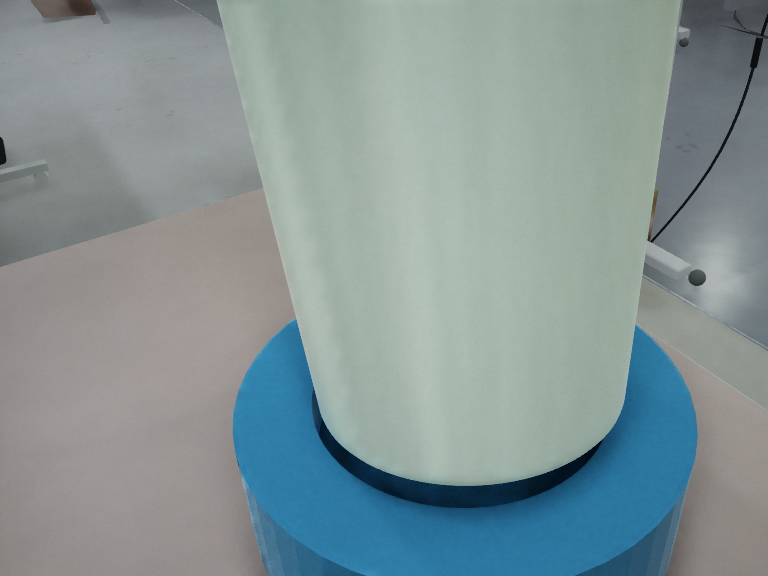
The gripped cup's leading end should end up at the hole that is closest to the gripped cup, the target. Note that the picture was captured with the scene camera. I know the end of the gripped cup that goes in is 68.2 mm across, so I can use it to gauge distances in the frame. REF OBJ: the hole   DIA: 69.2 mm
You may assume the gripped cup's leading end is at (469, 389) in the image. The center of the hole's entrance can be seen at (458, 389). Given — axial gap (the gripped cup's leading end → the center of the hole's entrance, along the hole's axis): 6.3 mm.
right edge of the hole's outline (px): (608, 392)
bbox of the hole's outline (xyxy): [311, 304, 610, 507]
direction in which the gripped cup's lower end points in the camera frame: [0.11, 0.89, 0.44]
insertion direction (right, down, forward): [0.06, 0.82, 0.56]
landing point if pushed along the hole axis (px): (469, 410)
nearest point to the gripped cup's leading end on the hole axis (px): (458, 369)
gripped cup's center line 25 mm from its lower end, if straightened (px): (470, 298)
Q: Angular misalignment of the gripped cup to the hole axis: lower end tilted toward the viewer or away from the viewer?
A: toward
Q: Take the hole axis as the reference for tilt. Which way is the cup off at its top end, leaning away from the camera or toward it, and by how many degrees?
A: Away from the camera, 8°
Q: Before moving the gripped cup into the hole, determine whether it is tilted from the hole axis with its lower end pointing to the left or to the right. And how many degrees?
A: right, 3°
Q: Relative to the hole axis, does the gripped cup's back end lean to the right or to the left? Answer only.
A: left
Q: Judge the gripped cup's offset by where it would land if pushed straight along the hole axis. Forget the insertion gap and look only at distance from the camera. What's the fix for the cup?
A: Move it away from the camera.
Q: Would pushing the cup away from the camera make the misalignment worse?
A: No
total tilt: 8°
